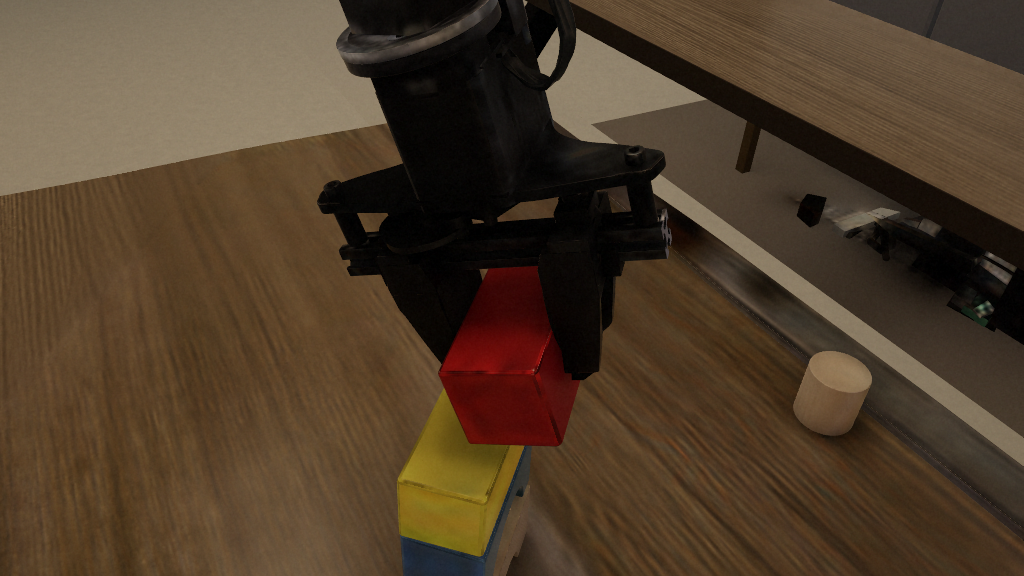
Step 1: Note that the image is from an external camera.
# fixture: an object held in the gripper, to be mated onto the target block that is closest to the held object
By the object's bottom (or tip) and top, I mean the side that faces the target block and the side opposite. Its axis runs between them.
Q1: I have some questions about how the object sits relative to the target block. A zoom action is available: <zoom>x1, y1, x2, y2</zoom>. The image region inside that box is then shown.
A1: <zoom>350, 166, 760, 576</zoom>
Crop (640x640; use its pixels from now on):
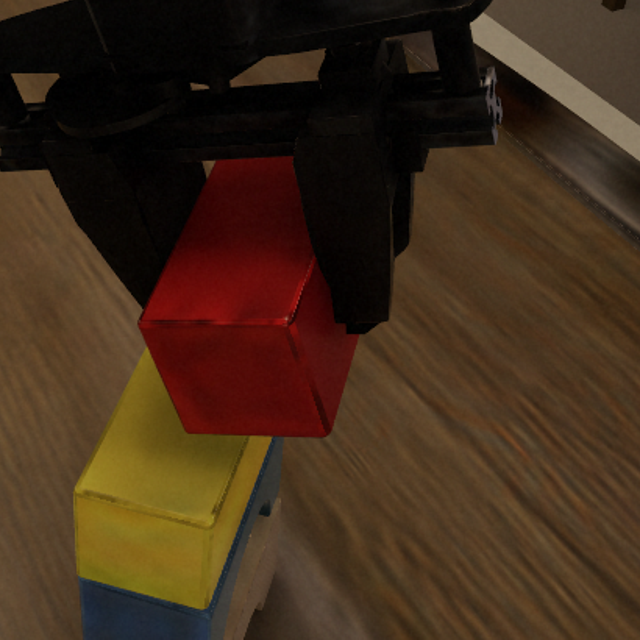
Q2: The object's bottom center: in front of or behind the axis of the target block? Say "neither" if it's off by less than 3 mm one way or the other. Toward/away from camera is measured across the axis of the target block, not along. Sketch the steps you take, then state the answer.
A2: Bottom at (294, 327), target block at (190, 399)
Gap along the axis ≈ 14.0 mm
Pushed straight on, it lands at (290, 373)
Its miss has a component of 30.9 px away from the viewer
Scale that way ≈ 3.41 px/mm
Offset = 30.9 / 3.41 = 9.1 mm
=> behind
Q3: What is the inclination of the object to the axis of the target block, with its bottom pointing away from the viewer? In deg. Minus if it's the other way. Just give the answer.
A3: -1
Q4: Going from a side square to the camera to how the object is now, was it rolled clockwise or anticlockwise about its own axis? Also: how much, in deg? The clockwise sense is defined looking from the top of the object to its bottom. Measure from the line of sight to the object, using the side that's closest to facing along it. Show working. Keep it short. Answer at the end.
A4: Across its bottom, its midline runs from (227, 326) to (363, 327)
Square to the camera, that would run from (225, 350) to (362, 303)
So it's rolled about 27° clockwise
=> clockwise, 27°
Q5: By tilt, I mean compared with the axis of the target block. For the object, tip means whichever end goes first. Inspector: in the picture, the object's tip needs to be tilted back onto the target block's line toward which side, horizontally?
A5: Left
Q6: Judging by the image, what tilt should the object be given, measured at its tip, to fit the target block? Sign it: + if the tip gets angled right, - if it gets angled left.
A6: -18°
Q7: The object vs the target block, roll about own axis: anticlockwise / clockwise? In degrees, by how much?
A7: 0°
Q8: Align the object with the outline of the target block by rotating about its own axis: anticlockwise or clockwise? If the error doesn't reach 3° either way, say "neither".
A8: neither
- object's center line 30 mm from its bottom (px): (257, 218)
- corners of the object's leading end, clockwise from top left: (264, 235), (391, 231), (330, 441), (183, 435)
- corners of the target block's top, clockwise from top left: (171, 292), (295, 321), (213, 530), (68, 490)
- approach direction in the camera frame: [-0.04, 0.79, 0.61]
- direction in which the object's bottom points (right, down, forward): [0.26, 0.78, 0.56]
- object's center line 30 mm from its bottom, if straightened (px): (303, 216)
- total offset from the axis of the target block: 23.0 mm
